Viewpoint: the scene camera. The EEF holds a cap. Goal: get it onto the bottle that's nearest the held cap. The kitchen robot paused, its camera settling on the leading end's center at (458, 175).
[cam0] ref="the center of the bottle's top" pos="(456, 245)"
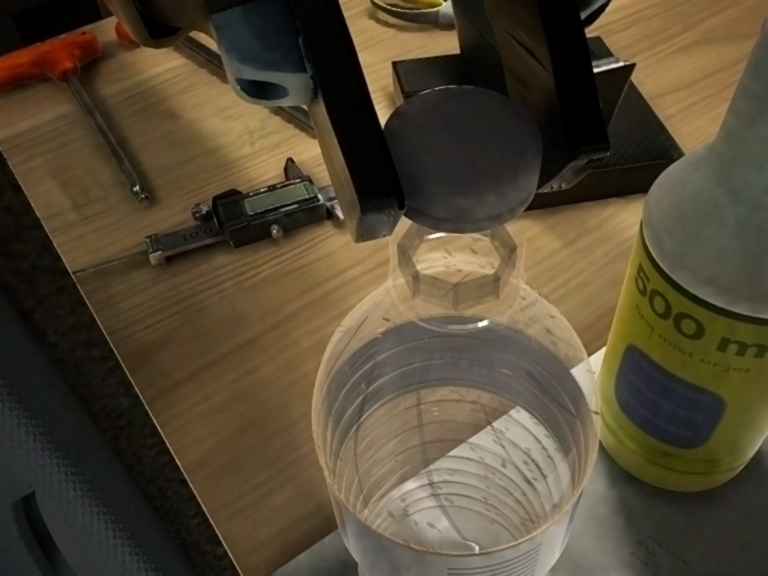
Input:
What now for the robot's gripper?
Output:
Swing the cap's upper end 2 degrees to the left and 6 degrees further from the camera, pivoting on its leading end. Shift the cap 5 mm nearer to the camera. Then guide it straight on.
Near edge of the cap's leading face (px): (456, 235)
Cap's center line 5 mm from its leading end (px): (460, 154)
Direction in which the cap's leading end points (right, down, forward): [0.03, 0.58, 0.81]
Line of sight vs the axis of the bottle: 45 degrees
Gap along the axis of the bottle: 12 mm
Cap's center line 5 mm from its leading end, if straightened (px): (458, 152)
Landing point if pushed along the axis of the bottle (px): (457, 227)
